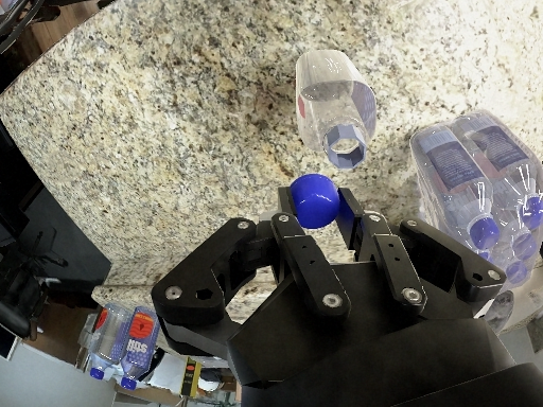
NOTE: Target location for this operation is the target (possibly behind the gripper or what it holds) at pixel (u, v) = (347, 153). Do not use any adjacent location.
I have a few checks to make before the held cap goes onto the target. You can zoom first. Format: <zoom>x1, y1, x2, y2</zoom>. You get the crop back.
<zoom>220, 100, 420, 300</zoom>
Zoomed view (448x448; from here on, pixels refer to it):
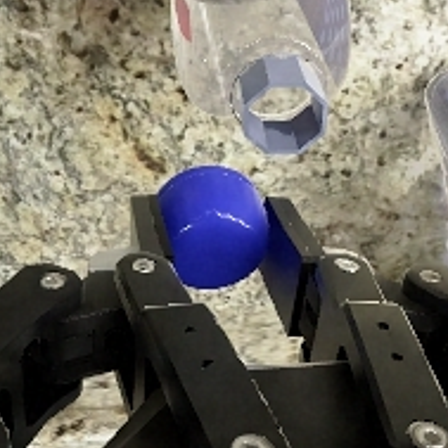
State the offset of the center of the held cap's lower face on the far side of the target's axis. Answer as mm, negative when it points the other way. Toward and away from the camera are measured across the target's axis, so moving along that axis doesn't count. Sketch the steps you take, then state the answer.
Leading end at [204, 206], target at [285, 120]
Gap along the axis ≈ 17.9 mm
Pushed straight on, it lands at [202, 168]
Its miss has a component of 36.9 px further from the camera
Scale that way ≈ 2.75 px/mm
Offset = 36.9 / 2.75 = 13.4 mm
Final answer: 13.4
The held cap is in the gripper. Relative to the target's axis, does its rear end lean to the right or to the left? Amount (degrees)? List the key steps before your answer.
Leading end at [204, 206]
20 mm back along its center line: [215, 256]
If it were straight, that would be at [206, 256]
The difference has a component of 8.6 px to the right
At about 3.82 px/mm, that's 8.6 / 3.82 = 2.3 mm
Its rear end leans asin(2.3 / 20) = 7° that way, so its leading end points to the left
Final answer: Right, 7 degrees
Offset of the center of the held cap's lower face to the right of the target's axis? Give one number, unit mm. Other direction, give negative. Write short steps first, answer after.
Leading end at [204, 206], target at [285, 120]
Gap along the axis ≈ 17.9 mm
Pushed straight on, it lands at [202, 168]
Its miss has a component of 89.4 px to the left
Scale that way ≈ 3.35 px/mm
Offset = 89.4 / 3.35 = 26.7 mm
Final answer: -26.7
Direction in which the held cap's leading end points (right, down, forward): [-0.04, -0.67, 0.74]
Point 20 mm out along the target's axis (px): [296, 160]
